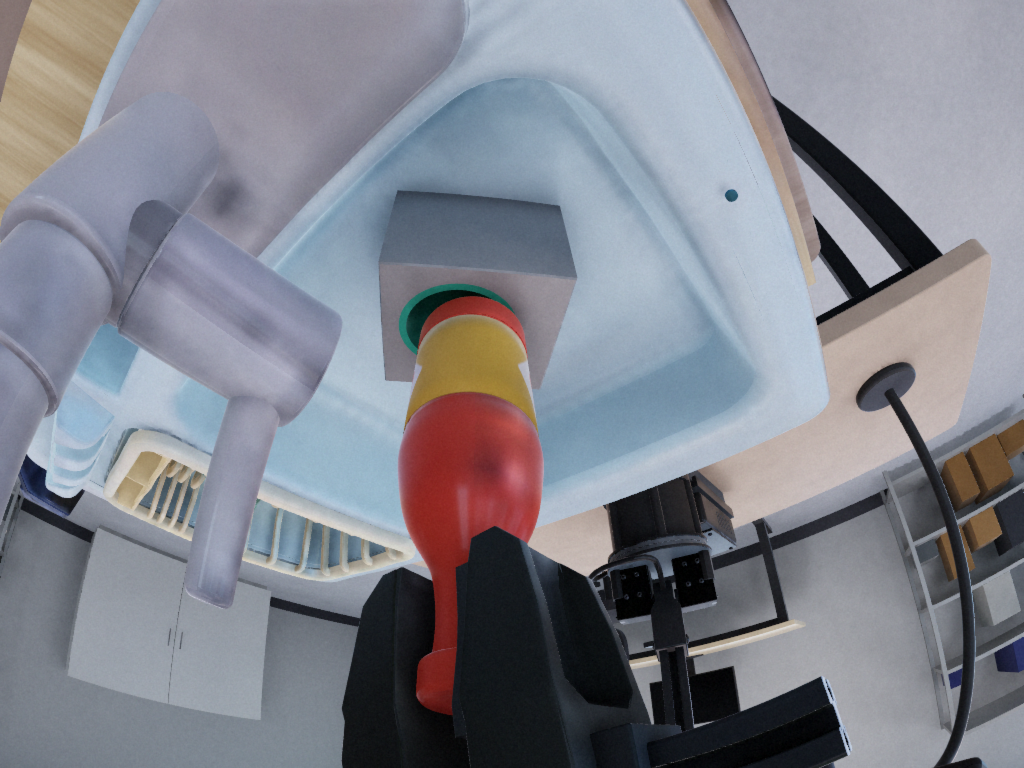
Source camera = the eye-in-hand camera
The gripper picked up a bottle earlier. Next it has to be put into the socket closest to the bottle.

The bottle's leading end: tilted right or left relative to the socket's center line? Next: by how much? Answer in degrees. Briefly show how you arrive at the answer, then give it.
Leading end at (472, 341)
50 mm back along its center line: (470, 452)
If it were straight, that would be at (473, 484)
The difference has a component of 2.9 px left
At about 4.07 px/mm, that's 2.9 / 4.07 = 0.7 mm
Its back end leans asin(0.7 / 50) = 1° that way, so its leading end points right
Answer: right, 1 deg
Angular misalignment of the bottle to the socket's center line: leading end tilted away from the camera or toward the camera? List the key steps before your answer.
If it were straight, the bottle would be seen about 47° from end-on
It's seen about 31° from end-on
Its back end leans 47 - 31 = 16° toward the camera, so its leading end points away from the camera
Answer: away
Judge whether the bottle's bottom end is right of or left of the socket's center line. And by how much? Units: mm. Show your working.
Leading end at (472, 341), socket at (458, 329)
Gap along the axis ≈ 5.5 mm
Pushed straight in, it lands at (472, 328)
Its miss has a component of 14.5 px right
Scale that way ≈ 3.07 px/mm
Offset = 14.5 / 3.07 = 4.7 mm
Answer: right, 4.7 mm
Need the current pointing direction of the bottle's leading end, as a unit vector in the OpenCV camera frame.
[-0.06, -0.60, 0.80]
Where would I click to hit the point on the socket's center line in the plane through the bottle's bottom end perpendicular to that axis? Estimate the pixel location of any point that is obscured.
(457, 341)
